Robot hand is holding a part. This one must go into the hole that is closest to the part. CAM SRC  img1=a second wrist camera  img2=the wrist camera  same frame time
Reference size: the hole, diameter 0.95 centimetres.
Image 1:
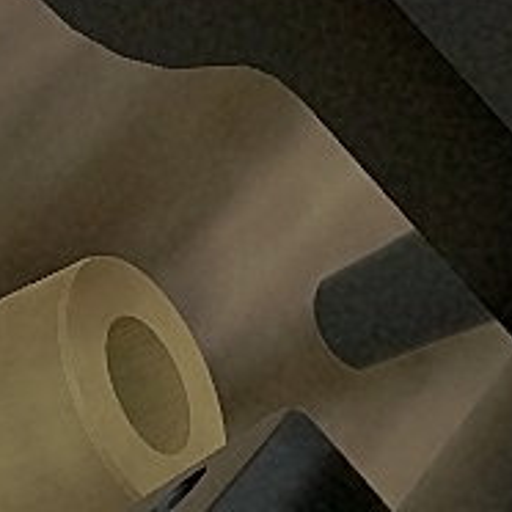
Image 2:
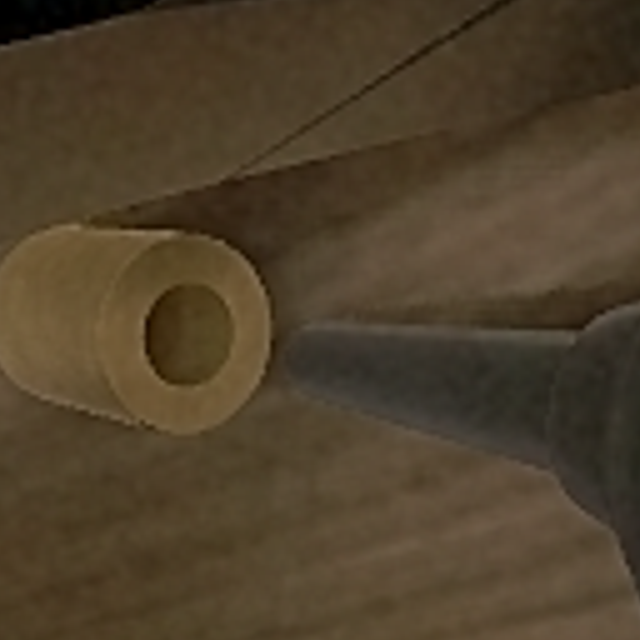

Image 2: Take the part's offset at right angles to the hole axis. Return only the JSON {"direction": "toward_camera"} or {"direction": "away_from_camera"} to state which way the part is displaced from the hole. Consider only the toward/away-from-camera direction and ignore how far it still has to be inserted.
{"direction": "away_from_camera"}
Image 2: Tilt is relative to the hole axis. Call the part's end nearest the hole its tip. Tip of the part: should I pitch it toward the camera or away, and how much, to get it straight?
Toward, 3°
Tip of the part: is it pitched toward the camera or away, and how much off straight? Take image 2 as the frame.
Away, 3°
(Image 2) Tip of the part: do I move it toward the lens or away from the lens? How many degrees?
Toward the lens, 3°
